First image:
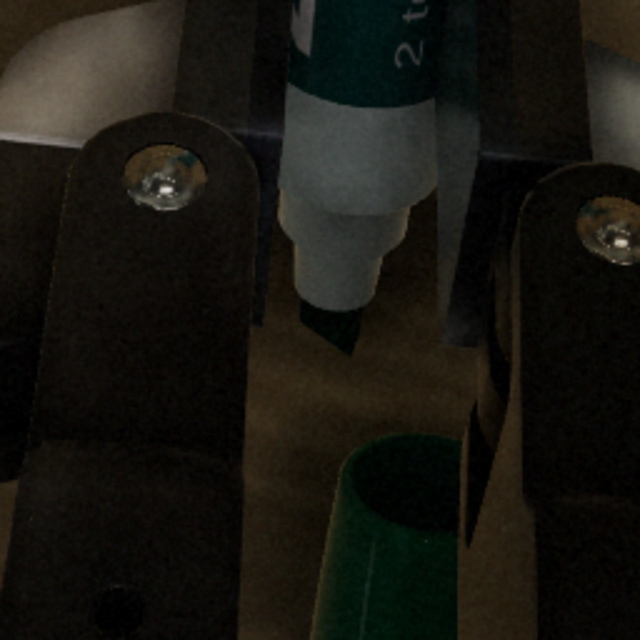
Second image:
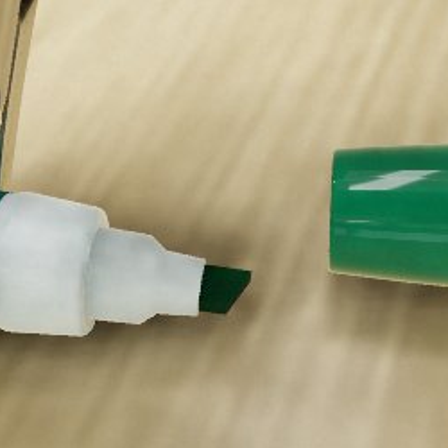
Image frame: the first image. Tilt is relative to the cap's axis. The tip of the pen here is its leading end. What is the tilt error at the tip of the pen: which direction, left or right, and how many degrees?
Left, 2°
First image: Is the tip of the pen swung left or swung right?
It's swung left.
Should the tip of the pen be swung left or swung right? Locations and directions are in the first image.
It should be swung right.
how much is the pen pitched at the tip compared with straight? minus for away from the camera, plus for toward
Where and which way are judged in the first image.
-8°
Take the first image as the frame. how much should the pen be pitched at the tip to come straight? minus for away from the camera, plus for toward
+8°
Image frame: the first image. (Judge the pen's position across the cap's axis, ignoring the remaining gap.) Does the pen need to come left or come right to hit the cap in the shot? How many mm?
Right, 9 mm
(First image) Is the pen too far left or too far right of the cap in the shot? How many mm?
Left, 9 mm
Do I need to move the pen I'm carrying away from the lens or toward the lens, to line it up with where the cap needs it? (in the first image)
I need to move it toward the lens.
